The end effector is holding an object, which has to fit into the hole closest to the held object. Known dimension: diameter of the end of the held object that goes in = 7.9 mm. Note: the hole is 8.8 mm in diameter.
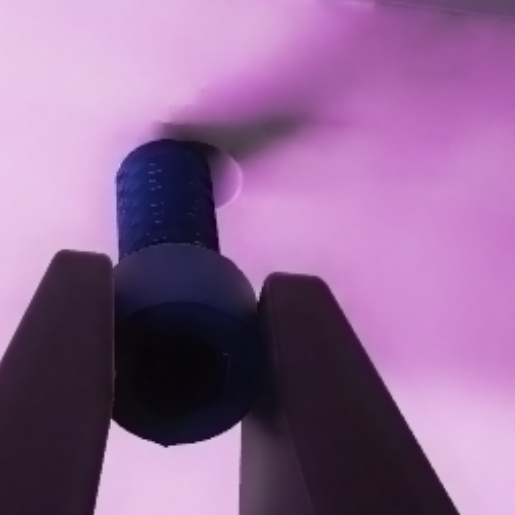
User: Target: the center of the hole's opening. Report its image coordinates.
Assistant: [187, 179]

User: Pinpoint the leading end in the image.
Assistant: [163, 177]

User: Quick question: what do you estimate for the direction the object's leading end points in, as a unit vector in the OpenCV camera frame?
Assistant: [-0.03, -0.38, 0.92]

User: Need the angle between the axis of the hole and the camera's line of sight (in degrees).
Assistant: 47°

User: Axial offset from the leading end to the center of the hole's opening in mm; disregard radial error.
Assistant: 2.5 mm

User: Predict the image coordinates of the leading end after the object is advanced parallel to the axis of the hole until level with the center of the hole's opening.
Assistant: [164, 155]

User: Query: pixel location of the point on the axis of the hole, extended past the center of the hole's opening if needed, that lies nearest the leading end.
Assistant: [187, 201]

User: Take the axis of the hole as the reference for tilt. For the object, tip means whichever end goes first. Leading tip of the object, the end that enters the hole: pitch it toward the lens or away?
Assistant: Toward the lens

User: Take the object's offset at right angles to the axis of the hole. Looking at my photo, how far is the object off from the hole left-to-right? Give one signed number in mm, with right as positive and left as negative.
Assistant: -2.1 mm

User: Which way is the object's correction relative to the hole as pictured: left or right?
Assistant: Right

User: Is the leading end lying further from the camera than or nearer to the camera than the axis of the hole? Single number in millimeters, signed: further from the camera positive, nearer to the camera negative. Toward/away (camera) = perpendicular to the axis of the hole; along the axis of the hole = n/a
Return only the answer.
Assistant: -2.8

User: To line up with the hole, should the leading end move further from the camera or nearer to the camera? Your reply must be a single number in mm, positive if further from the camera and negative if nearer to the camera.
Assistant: 2.8

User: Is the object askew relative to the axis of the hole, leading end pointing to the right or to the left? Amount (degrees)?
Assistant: Left, 3°

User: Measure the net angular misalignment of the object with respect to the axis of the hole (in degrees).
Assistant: 17°
